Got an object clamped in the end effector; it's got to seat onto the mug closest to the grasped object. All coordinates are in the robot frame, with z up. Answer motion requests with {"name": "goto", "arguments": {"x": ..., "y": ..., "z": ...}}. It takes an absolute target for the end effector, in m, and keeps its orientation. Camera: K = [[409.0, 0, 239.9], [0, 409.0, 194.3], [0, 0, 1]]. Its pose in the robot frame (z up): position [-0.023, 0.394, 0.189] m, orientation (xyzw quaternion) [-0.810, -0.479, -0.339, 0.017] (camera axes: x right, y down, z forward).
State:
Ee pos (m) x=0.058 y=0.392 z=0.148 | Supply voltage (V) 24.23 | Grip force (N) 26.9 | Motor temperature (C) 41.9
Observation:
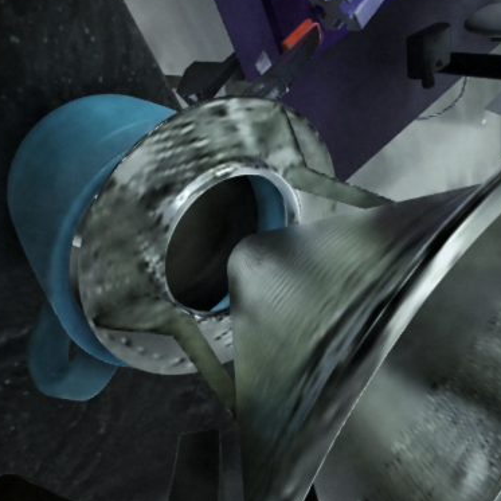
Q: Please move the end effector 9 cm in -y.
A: {"name": "goto", "arguments": {"x": 0.058, "y": 0.302, "z": 0.148}}
